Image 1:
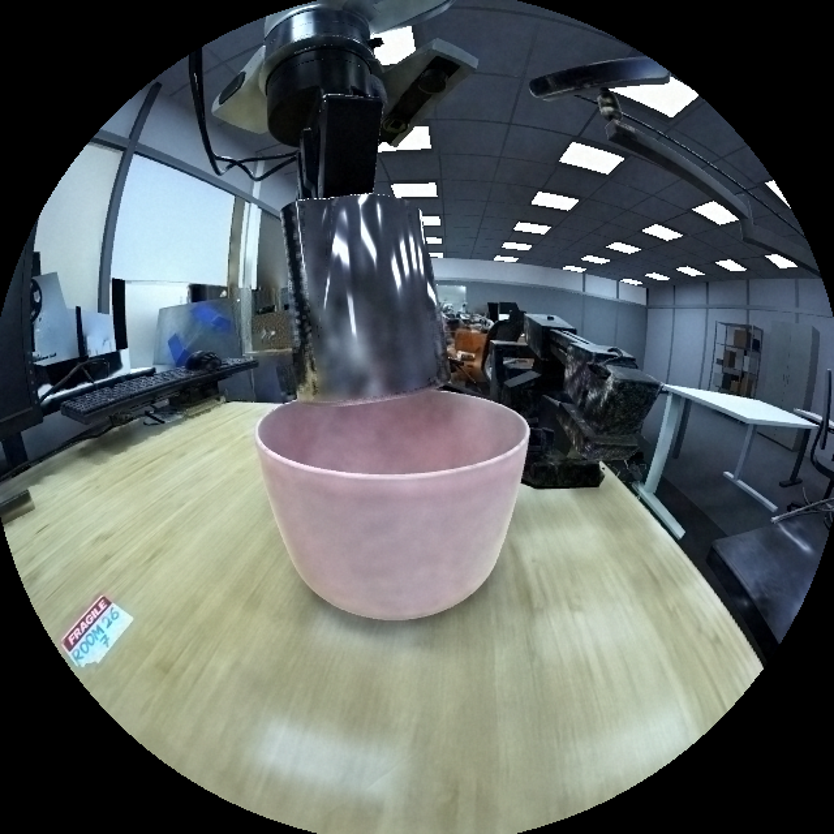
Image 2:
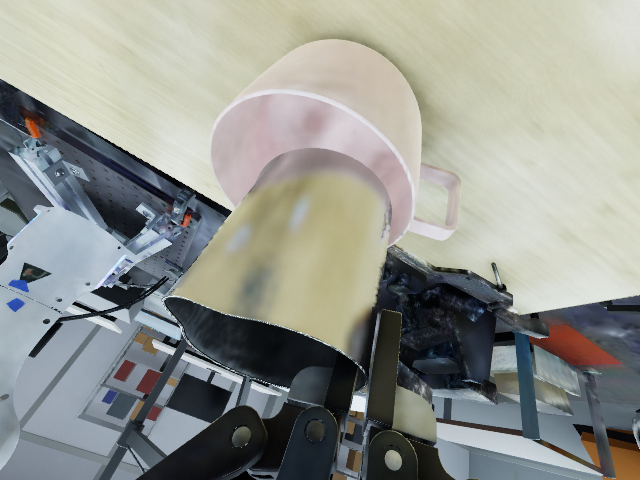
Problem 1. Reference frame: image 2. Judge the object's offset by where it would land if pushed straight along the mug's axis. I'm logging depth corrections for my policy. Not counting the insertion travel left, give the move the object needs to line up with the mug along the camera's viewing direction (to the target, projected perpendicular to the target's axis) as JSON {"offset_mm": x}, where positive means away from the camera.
{"offset_mm": 9}
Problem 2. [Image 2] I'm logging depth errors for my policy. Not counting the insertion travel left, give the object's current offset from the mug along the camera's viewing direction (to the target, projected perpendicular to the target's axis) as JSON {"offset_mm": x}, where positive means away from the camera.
{"offset_mm": -9}
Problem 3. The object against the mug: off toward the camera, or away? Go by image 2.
toward the camera
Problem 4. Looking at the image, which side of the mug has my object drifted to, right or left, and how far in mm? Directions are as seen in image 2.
Right, 11 mm
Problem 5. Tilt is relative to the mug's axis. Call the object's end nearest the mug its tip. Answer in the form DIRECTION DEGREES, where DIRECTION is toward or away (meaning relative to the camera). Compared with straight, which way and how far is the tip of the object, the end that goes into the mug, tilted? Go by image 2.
away 8
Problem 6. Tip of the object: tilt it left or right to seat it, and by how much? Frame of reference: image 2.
Right by 3°
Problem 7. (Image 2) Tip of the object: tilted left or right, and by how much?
Left by 3°
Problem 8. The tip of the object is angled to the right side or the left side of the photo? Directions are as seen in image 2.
It is angled to the left side.
